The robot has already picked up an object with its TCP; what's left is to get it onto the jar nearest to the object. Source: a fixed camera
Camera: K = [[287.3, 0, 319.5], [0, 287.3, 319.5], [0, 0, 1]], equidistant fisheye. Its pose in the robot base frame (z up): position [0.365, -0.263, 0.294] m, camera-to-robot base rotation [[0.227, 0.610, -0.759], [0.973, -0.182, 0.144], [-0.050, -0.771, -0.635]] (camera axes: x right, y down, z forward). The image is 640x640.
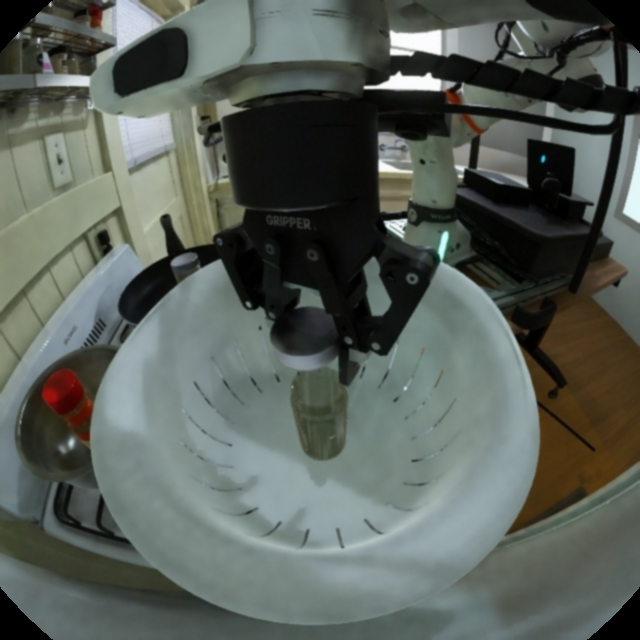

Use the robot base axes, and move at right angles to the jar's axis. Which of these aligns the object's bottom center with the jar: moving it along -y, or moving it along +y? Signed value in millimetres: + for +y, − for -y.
2.8

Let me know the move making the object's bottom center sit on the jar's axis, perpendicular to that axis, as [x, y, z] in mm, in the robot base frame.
[8.5, 2.8, 0.0]

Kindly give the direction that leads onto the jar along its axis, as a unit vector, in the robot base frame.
[0.00, 0.00, -1.00]

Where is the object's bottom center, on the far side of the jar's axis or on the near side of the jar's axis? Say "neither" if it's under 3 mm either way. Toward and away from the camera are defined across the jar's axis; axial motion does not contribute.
Far side

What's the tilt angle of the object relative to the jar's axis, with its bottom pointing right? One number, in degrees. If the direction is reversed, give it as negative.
3

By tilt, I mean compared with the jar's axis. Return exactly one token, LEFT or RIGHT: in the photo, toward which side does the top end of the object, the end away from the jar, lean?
LEFT

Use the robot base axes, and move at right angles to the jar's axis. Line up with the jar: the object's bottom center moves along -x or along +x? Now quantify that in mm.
+x, 8.5 mm

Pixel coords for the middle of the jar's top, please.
[317, 385]

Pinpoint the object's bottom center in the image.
[307, 344]

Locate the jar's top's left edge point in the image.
[290, 388]

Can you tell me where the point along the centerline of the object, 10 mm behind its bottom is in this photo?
[305, 333]

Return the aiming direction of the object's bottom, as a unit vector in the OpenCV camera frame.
[0.10, 0.74, 0.67]

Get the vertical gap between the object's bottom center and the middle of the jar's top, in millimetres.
33.9 mm

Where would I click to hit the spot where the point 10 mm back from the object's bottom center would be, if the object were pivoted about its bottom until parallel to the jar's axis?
[306, 332]

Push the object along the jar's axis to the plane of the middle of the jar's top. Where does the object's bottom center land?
[311, 377]

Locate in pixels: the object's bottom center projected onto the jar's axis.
[314, 352]
